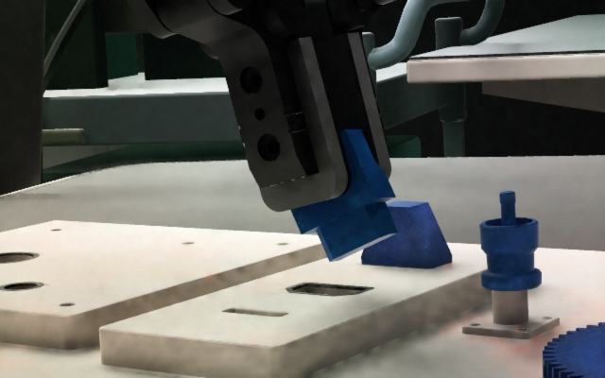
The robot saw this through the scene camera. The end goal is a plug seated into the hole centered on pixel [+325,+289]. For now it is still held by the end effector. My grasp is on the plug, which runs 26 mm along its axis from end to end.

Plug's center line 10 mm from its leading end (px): (345, 209)
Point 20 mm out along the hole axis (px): (321, 208)
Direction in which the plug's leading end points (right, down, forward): [0.39, 0.91, -0.13]
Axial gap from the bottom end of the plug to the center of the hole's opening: 11.4 mm
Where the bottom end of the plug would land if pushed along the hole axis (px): (364, 295)
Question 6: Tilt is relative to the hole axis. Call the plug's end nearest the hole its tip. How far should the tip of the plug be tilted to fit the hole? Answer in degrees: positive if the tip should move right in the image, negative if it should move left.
-20°
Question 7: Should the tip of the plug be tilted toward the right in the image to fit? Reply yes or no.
no
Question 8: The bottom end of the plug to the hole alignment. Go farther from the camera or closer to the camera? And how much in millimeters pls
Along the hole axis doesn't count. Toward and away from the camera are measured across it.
Farther, 9.4 mm
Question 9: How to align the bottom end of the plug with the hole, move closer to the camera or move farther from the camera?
Farther
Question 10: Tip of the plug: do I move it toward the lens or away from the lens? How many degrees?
Away from the lens, 15°
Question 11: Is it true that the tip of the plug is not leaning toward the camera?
No
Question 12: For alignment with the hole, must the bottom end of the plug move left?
Yes
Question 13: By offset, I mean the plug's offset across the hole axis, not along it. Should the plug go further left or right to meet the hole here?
left
